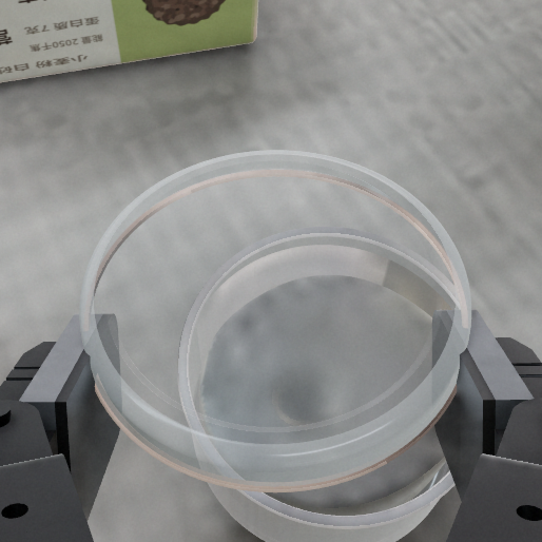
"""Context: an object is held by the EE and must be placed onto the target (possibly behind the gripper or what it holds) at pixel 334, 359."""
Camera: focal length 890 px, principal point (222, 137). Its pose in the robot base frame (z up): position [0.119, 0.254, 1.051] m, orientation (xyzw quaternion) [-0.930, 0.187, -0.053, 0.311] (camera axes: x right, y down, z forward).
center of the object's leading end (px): (273, 308)
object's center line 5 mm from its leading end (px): (272, 289)
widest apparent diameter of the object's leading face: 389 px
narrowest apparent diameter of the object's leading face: 320 px
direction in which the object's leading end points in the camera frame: [0.07, 0.74, 0.67]
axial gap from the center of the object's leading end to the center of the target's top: 24.1 mm
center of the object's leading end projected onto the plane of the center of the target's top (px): (269, 365)
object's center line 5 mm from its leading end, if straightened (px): (274, 294)
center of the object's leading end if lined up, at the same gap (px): (346, 301)
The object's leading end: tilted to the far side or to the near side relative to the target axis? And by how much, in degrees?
near side, 10 degrees
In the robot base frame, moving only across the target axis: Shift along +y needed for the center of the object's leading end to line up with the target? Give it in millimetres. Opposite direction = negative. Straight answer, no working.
-3.7
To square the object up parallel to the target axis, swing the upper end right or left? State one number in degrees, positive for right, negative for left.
5
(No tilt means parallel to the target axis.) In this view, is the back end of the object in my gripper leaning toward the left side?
Yes
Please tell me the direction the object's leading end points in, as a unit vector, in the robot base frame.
[-0.03, -0.19, -0.98]
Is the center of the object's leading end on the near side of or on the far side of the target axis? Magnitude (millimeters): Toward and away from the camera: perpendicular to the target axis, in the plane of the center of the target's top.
near side, 3.3 mm
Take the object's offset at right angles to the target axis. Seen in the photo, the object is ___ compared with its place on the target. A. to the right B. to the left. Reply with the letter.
B
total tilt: 11 degrees
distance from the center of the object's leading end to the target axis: 12.2 mm
